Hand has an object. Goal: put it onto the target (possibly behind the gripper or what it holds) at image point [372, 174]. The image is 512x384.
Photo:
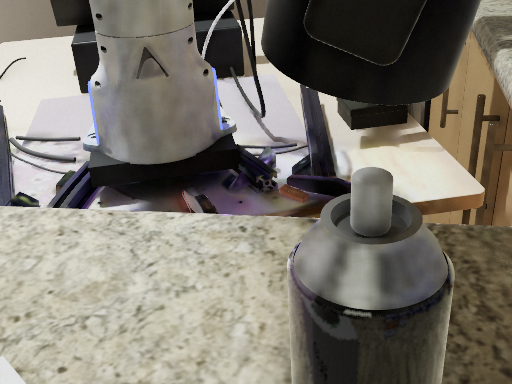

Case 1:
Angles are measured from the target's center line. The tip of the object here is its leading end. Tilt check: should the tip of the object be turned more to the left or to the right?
right

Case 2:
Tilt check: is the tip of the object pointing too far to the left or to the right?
left

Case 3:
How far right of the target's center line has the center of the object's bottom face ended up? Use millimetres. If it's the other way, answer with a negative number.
-5

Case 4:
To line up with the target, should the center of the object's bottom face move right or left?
Right

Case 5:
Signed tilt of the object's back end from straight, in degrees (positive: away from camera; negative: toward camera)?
-7.3°

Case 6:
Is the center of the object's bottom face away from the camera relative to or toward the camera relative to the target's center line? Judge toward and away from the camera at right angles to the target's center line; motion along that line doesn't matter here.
Away

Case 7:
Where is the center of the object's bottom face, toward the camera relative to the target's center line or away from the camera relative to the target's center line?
Away

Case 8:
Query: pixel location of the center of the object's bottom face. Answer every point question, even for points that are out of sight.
[355, 55]

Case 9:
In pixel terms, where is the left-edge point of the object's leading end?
[261, 37]

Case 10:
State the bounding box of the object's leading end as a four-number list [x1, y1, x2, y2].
[260, 15, 451, 105]

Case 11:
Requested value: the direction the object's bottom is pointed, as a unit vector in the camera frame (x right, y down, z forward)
[-0.13, 0.78, 0.62]

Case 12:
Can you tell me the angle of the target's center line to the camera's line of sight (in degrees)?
62.1 degrees

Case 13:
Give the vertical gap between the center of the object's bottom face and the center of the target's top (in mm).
34 mm

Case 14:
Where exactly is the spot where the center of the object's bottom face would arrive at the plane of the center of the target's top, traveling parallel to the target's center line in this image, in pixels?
[353, 167]

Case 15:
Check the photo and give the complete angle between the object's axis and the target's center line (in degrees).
14.3 degrees
